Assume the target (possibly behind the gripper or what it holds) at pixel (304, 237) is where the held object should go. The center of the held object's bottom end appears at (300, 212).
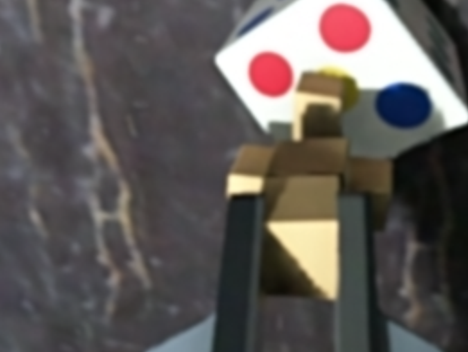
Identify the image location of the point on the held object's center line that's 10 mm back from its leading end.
(299, 245)

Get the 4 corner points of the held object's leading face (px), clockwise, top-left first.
(257, 176), (339, 173), (342, 246), (264, 248)

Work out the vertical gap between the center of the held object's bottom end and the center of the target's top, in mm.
2.4 mm

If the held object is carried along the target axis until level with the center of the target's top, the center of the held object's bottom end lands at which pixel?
(302, 205)

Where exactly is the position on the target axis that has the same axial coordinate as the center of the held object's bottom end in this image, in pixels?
(303, 244)

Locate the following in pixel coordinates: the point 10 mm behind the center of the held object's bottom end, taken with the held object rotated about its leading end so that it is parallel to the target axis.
(293, 243)

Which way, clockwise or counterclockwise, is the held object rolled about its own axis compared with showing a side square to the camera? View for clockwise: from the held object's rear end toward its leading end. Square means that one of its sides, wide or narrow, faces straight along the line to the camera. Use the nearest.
counterclockwise

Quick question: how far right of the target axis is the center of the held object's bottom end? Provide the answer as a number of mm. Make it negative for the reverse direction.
-2.0

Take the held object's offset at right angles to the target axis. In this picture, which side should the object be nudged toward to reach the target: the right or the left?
It should be nudged toward the right.

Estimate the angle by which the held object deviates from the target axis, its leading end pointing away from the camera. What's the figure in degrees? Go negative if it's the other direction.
-1.5

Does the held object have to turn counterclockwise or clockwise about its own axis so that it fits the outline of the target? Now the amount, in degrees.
clockwise, 2.0°

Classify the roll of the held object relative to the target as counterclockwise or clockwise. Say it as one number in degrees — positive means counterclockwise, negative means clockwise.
2.0

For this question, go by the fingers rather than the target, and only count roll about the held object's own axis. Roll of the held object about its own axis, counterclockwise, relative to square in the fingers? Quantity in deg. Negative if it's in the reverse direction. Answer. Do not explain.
2.8

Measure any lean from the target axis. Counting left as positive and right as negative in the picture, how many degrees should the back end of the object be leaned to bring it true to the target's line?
7.1°

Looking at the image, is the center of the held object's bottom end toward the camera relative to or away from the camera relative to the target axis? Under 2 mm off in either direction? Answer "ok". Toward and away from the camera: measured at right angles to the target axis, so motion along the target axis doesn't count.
toward

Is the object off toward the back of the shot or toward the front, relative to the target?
Toward the front
